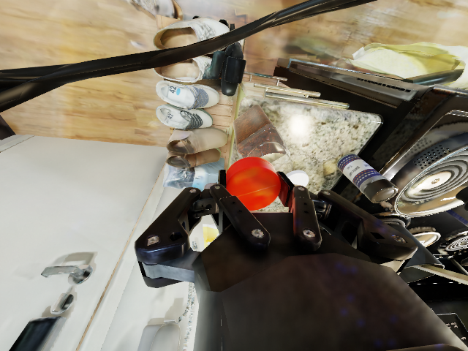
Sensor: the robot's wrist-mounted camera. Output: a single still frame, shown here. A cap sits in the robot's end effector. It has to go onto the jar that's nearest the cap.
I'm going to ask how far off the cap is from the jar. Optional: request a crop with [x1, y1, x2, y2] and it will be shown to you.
[160, 100, 300, 240]
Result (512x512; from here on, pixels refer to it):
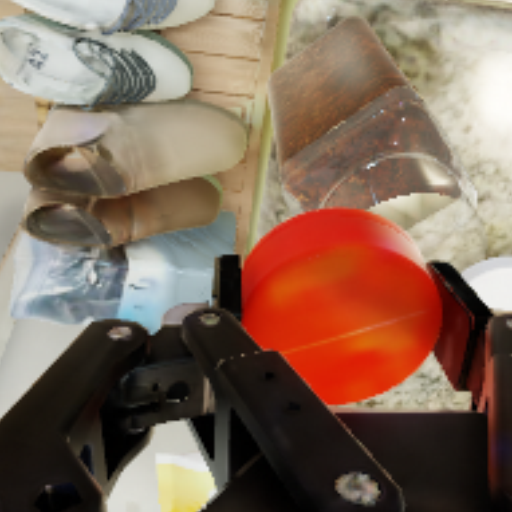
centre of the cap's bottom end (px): [330, 289]
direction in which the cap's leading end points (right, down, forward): [-0.05, -0.54, 0.84]
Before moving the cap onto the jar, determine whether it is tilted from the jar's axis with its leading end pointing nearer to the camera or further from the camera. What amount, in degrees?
further, 7.0°
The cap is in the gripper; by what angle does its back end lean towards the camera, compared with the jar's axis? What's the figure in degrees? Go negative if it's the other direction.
7.0
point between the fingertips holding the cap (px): [328, 284]
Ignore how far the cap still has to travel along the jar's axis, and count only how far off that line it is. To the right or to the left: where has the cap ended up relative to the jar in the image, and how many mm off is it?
To the left, 24.5 mm
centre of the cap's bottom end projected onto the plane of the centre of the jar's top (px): [326, 270]
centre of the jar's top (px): [406, 261]
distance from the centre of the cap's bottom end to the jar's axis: 25.3 mm
